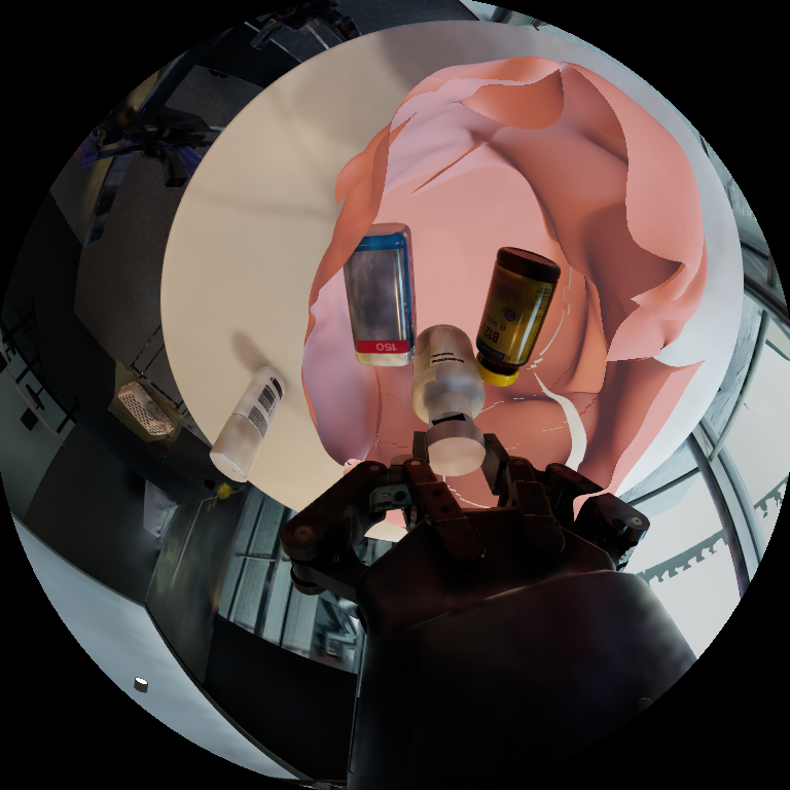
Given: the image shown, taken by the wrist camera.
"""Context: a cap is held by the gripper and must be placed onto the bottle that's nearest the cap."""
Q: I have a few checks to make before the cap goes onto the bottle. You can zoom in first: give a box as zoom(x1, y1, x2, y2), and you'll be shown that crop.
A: zoom(400, 380, 510, 490)
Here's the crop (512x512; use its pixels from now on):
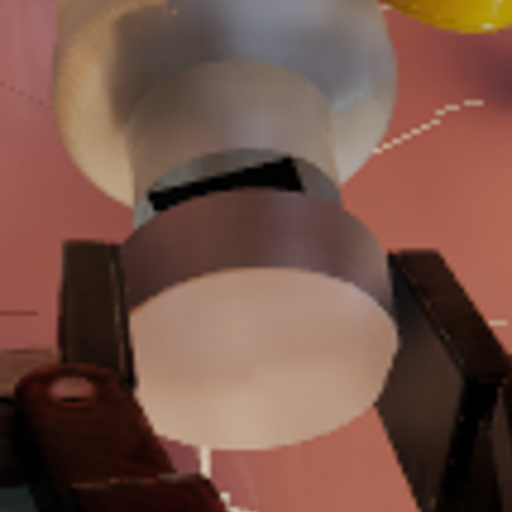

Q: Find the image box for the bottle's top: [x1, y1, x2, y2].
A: [132, 149, 344, 287]

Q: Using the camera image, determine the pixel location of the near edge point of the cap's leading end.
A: (236, 189)

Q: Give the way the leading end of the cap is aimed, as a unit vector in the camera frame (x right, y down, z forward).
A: [0.09, -0.63, 0.77]

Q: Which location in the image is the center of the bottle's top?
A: (238, 221)

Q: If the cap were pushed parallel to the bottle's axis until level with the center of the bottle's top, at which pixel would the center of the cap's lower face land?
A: (238, 213)

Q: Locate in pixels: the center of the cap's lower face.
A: (246, 291)

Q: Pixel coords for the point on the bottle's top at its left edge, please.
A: (132, 233)

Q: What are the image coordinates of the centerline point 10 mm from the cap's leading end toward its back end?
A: (250, 349)

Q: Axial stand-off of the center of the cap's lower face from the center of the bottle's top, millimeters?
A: 14 mm
